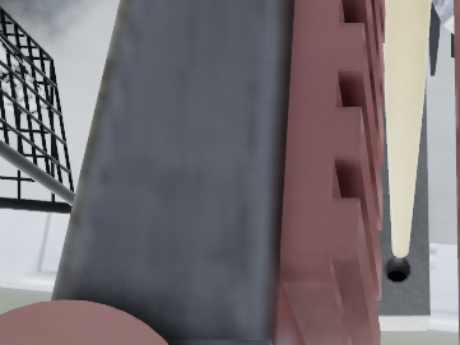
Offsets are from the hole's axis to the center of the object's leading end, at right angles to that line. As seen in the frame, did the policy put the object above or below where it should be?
Above
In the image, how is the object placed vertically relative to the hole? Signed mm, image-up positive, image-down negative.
+2 mm
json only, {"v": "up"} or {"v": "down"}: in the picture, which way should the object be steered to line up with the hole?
{"v": "down"}
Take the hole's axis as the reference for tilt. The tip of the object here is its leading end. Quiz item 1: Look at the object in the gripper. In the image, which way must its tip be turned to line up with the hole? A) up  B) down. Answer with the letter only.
A
